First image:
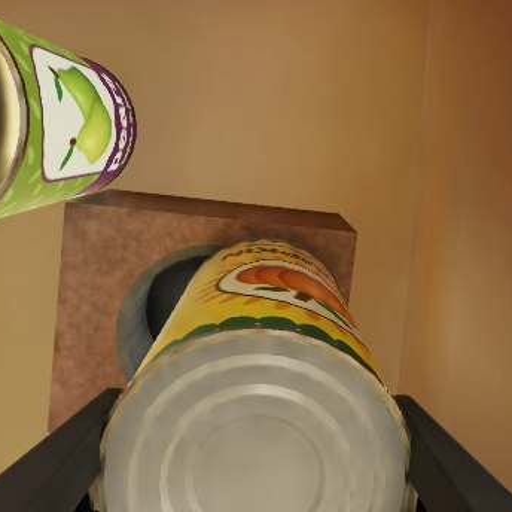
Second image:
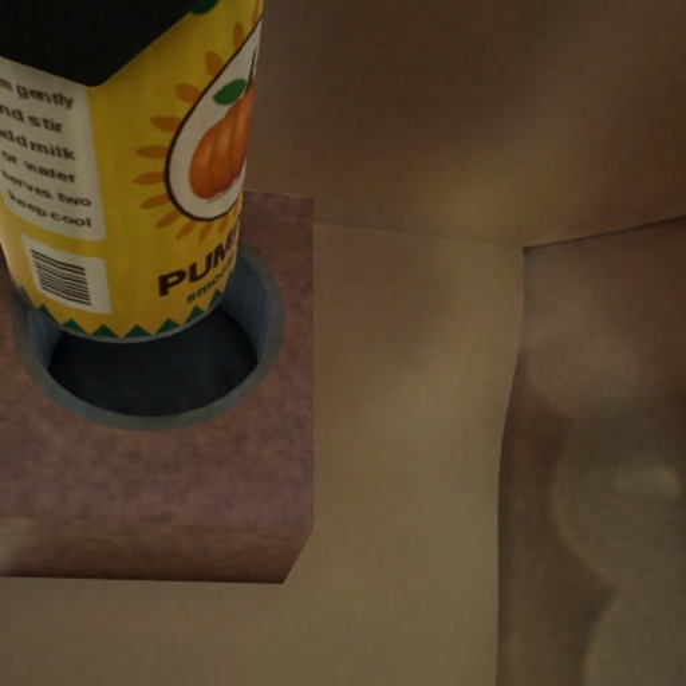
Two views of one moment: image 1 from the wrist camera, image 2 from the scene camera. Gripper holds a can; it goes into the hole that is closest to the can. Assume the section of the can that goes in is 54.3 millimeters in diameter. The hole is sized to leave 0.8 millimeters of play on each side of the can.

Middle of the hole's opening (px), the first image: [211, 337]
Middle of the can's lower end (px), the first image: [263, 318]
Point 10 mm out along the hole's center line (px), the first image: [207, 349]
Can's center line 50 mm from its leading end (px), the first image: [260, 385]
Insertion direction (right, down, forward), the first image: [-0.04, -0.09, 1.00]
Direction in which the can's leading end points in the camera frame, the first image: [-0.04, -0.08, 1.00]
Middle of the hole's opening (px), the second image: [154, 311]
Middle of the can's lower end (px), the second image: [127, 251]
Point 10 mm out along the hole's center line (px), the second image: [154, 286]
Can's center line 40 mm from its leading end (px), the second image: [114, 125]
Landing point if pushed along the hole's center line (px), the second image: [127, 253]
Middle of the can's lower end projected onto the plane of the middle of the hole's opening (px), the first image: [263, 317]
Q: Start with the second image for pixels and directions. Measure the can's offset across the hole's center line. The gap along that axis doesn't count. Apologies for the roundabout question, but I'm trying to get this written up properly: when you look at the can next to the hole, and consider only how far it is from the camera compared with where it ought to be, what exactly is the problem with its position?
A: It's too far from the camera
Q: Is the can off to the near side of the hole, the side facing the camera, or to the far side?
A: far
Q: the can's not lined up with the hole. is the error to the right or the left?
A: to the left
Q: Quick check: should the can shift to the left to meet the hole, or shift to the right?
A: It should shift to the right.
